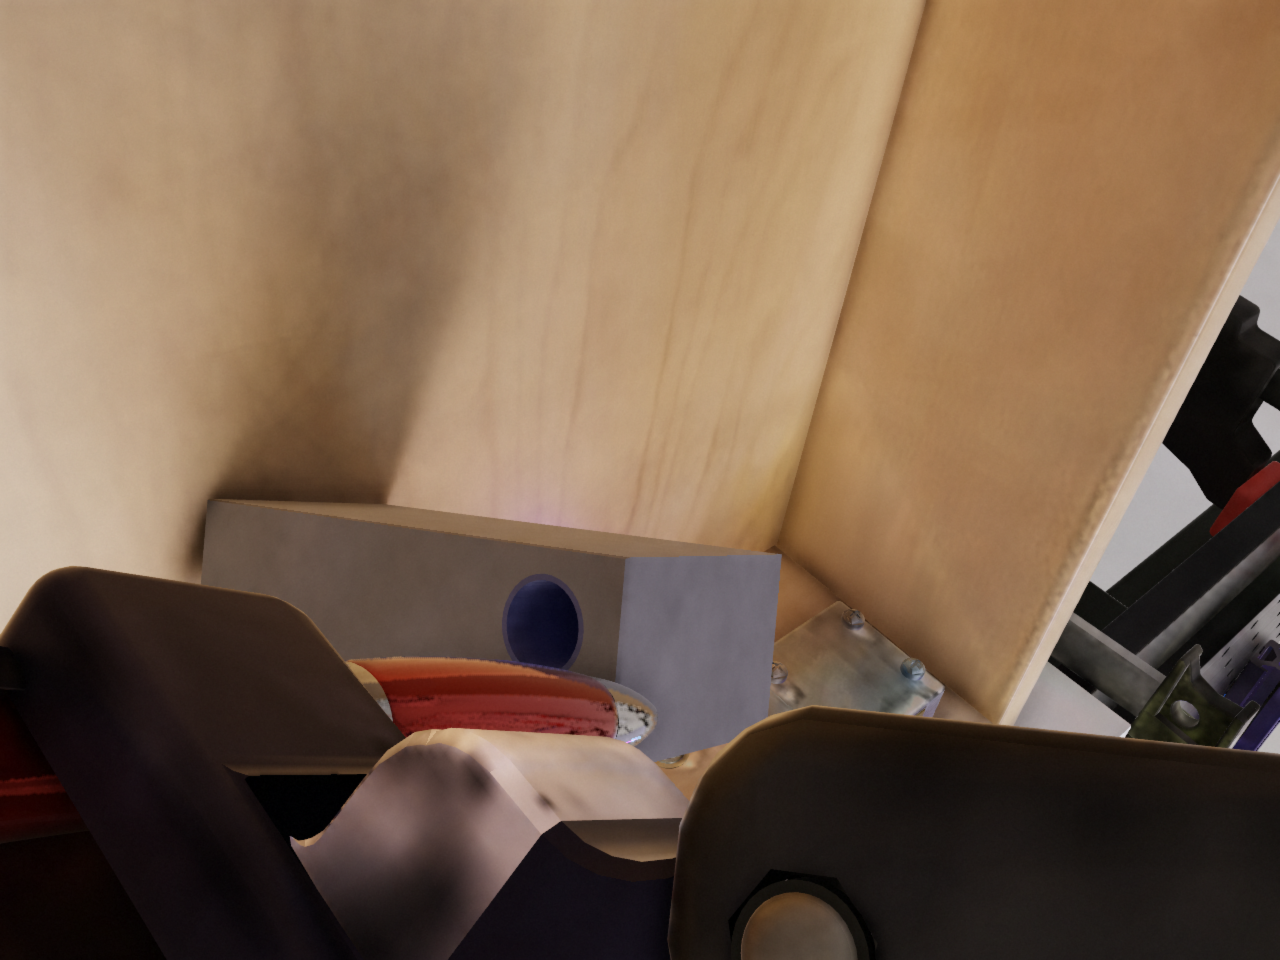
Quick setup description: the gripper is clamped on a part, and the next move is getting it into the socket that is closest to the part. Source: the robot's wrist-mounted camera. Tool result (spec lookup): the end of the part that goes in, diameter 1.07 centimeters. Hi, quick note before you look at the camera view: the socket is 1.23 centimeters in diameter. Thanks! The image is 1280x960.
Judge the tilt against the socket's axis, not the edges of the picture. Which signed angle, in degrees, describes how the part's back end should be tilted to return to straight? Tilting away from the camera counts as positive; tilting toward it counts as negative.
+7°
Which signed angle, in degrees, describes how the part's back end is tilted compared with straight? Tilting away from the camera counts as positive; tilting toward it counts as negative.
-7°
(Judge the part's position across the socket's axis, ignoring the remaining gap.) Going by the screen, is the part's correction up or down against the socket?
The correction is up on the screen.
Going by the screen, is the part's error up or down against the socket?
The error is down on the screen.
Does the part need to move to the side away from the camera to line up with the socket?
Yes
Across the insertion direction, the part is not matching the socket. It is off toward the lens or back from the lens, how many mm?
Toward the lens, 16.1 mm.
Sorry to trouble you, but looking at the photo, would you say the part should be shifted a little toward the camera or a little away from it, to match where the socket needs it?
away
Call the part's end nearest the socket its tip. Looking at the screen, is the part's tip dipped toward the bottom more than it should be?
Yes
